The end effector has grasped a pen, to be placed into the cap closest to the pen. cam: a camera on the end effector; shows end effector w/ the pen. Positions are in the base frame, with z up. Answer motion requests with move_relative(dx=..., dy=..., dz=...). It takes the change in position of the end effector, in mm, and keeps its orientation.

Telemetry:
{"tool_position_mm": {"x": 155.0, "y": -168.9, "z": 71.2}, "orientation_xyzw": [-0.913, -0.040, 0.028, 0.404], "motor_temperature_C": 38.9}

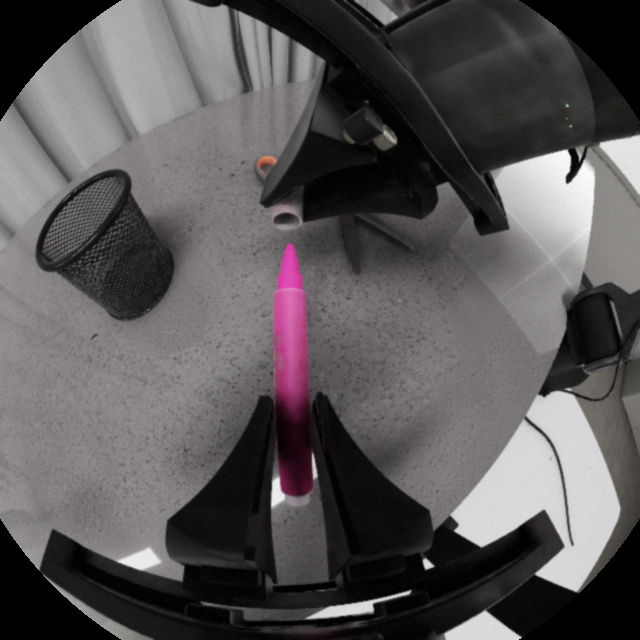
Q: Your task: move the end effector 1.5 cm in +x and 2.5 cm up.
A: move_relative(dx=15.0, dy=0.0, dz=25.0)
